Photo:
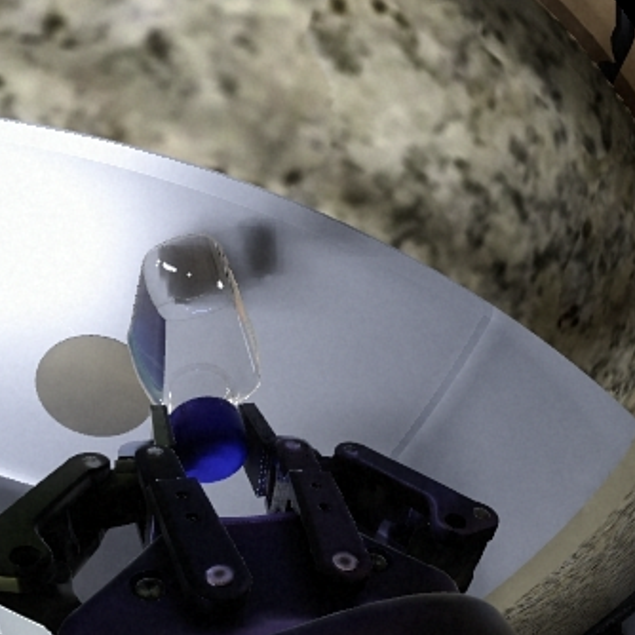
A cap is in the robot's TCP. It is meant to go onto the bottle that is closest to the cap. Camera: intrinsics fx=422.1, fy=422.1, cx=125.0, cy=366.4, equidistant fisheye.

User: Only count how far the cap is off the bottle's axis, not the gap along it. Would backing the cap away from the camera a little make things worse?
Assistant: Yes
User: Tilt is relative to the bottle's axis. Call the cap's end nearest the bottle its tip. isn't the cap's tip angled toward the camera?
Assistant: yes
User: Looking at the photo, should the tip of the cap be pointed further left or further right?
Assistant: It should be pointed further right.
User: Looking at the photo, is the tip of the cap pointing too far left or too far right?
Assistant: It's pointing too far left.
